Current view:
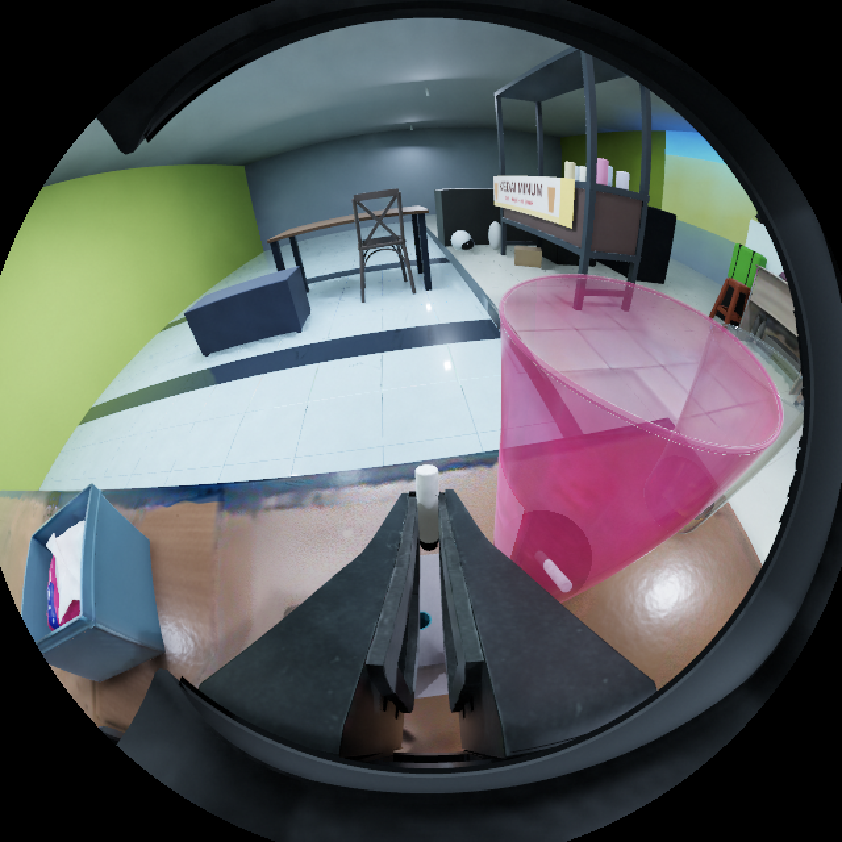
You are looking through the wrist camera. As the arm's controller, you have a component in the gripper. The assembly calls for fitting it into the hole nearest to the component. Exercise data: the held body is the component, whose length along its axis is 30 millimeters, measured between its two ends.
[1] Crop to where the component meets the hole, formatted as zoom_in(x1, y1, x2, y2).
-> zoom_in(340, 440, 540, 640)
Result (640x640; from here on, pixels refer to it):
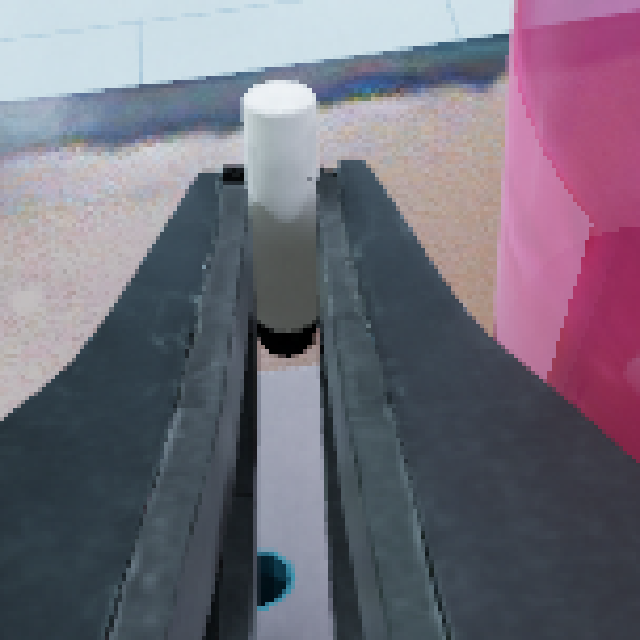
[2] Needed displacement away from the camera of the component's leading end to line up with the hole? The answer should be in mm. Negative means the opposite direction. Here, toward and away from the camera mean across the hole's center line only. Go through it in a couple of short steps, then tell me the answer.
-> Leading end at (286, 350), hole at (255, 579)
Gap along the axis ≈ 32.2 mm
Pushed straight in, it lands at (291, 540)
Its miss has a component of 37.7 px farther from the camera
Scale that way ≈ 6.17 px/mm
Offset = 37.7 / 6.17 = 6.1 mm
Final answer: -6.1
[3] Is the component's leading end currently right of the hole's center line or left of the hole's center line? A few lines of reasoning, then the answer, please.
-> Leading end at (286, 350), hole at (255, 579)
Gap along the axis ≈ 32.2 mm
Pushed straight in, it lands at (291, 540)
Its miss has a component of 36.9 px right
Scale that way ≈ 8.33 px/mm
Offset = 36.9 / 8.33 = 4.4 mm
Final answer: right
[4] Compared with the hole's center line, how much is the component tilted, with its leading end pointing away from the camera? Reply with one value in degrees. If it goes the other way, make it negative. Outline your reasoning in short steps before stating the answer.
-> Leading end at (286, 350)
30 mm back along its center line: (277, 97)
If it were straight, that would be at (280, 93)
The difference has a component of 3.4 px closer to the camera
At about 4.79 px/mm, that's 3.4 / 4.79 = 0.7 mm
Its tail end leans asin(0.7 / 30) = 1° that way, so its leading end points farther from the camera
Final answer: +1
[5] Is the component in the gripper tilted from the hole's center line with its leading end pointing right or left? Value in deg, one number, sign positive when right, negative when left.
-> +1
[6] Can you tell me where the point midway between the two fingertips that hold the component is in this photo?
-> (283, 212)
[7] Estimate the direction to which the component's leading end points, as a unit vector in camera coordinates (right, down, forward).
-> [0.04, 0.95, 0.30]
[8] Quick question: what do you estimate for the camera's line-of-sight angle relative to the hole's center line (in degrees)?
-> 36°
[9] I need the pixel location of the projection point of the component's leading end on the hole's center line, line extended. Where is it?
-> (244, 391)
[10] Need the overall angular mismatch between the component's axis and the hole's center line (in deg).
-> 1°
